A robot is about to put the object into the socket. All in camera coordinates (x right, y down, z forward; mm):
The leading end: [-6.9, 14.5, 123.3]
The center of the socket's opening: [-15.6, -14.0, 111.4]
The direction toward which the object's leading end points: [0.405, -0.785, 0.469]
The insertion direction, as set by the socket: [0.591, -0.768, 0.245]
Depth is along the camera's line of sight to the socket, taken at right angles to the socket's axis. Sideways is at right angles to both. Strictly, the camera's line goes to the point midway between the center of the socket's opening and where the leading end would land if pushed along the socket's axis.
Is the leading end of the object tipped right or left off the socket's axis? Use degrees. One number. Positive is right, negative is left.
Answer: -8

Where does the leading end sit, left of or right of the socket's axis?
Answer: Right

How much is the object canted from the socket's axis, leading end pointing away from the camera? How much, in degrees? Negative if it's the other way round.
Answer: +15

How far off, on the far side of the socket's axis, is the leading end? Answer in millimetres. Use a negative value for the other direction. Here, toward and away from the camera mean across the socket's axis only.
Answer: +13.9
